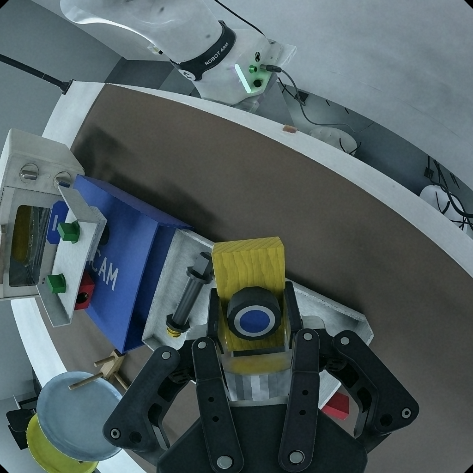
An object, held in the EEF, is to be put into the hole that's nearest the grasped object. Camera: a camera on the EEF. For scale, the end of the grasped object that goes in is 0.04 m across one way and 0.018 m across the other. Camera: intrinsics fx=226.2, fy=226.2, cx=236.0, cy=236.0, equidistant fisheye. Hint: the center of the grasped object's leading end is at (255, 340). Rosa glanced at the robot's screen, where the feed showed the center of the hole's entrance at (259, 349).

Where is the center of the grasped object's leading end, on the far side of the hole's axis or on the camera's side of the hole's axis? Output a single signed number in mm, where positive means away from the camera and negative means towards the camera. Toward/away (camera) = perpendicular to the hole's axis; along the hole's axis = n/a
1.9
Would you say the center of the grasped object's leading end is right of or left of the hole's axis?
Left
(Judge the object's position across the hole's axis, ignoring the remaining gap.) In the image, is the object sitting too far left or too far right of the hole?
Left
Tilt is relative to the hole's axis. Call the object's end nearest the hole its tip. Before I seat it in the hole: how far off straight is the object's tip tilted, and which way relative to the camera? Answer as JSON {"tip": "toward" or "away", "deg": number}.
{"tip": "away", "deg": 23.6}
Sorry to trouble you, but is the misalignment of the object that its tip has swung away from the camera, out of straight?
Yes
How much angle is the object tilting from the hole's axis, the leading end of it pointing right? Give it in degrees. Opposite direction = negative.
-0.2
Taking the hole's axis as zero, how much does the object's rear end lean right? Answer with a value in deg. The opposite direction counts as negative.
0.2
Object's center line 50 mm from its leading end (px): (250, 283)
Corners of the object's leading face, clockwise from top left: (228, 335), (280, 330), (284, 346), (228, 351)
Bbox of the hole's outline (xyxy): [230, 342, 289, 356]
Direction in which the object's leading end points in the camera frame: [0.10, 0.95, 0.31]
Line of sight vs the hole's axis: 66.7 deg
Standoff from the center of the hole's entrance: 6.6 mm
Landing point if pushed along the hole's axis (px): (256, 348)
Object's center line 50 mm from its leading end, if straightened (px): (249, 274)
